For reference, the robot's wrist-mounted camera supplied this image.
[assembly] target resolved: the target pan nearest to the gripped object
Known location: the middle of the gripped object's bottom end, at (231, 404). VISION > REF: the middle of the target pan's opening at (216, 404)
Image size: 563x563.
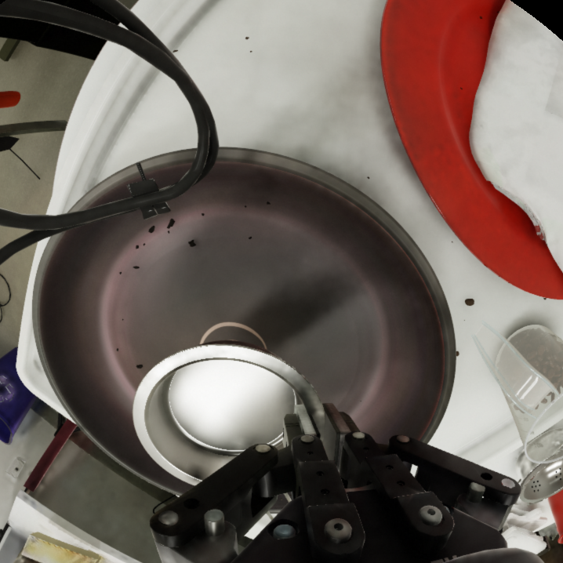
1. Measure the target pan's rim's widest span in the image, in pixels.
419 px

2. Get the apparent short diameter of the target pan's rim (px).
339 px

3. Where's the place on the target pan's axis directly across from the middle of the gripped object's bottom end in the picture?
(209, 425)

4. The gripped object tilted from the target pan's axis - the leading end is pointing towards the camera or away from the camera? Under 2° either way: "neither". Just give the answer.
away

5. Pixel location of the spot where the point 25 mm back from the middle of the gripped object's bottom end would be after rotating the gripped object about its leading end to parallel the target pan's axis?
(220, 437)

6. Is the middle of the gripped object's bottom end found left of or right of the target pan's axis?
right

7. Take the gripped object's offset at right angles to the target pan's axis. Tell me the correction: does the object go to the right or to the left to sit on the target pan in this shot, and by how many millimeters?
To the left, 8.5 millimeters

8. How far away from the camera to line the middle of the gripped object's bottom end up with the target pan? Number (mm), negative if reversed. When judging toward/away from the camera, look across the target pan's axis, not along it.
24.7

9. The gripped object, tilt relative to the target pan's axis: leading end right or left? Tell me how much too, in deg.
left, 5°

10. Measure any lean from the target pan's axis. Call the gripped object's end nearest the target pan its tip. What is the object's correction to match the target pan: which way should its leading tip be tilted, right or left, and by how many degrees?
Right, 5 degrees

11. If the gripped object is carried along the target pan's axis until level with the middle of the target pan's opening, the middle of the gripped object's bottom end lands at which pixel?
(238, 383)
